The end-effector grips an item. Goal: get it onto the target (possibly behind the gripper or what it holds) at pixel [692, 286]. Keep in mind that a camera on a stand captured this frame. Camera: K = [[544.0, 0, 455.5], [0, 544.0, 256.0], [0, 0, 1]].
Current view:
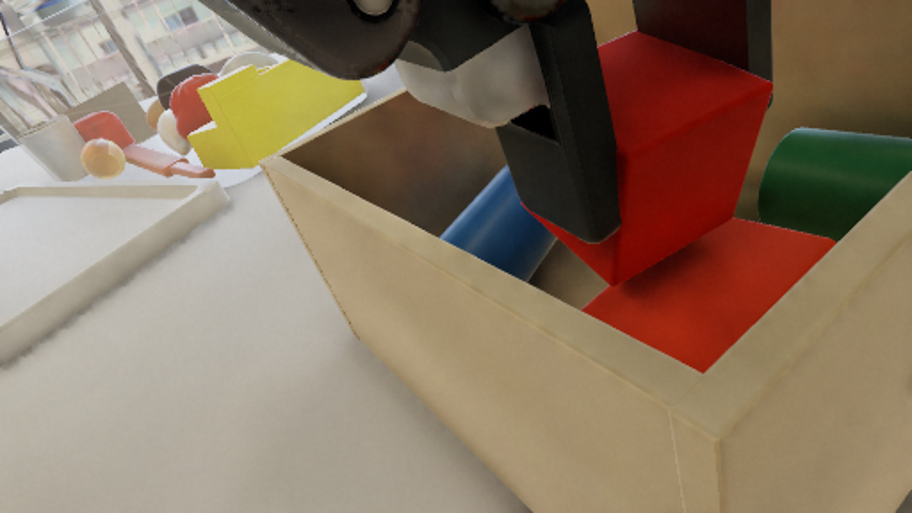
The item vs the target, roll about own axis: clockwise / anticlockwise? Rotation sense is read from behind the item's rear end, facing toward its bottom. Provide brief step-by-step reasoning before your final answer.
Across its bottom, its midline runs from (575, 177) to (675, 253)
Matched to the target, that would run from (565, 183) to (686, 246)
So it's rolled about 12° clockwise
Answer: clockwise
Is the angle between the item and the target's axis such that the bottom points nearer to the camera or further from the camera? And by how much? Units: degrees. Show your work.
If it were straight, the item would be seen about 58° from end-on
It's seen about 48° from end-on
Its rear end leans 58 - 48 = 10° nearer to the camera, so its bottom points further from the camera
Answer: further, 10 degrees
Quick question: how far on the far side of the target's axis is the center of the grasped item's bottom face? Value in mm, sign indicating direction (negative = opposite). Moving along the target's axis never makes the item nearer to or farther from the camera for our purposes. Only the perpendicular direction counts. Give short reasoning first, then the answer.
Bottom at (621, 212), target at (692, 286)
Gap along the axis ≈ 10.1 mm
Pushed straight on, it lands at (628, 252)
Its miss has a component of 40.7 px further from the camera
Scale that way ≈ 3.08 px/mm
Offset = 40.7 / 3.08 = 13.2 mm
Answer: 13.2
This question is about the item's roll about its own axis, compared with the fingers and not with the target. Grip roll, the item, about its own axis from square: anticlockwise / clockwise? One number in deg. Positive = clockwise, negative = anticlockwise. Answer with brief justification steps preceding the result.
Across its bottom, its midline runs from (575, 177) to (675, 253)
Square in the fingers, that would run from (570, 180) to (681, 250)
So it's rolled about 6° clockwise
Answer: 6
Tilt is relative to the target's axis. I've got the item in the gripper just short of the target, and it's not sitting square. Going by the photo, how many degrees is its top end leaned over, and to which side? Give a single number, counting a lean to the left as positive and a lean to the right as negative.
-12°
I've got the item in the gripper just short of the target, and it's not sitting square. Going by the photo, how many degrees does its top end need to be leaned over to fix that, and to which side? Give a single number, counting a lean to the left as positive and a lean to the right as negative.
12°
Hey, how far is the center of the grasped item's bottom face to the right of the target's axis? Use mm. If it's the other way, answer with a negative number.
-11.0
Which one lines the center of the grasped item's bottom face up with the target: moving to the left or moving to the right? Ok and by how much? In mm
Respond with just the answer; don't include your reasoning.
right, 11.0 mm
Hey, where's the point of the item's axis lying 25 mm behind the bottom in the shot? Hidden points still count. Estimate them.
(634, 102)
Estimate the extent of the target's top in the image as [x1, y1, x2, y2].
[549, 206, 841, 406]
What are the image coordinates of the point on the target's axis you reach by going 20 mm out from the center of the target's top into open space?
(683, 194)
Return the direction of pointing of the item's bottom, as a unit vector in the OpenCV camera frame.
[0.13, 0.69, 0.72]
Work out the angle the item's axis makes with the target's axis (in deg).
16 degrees
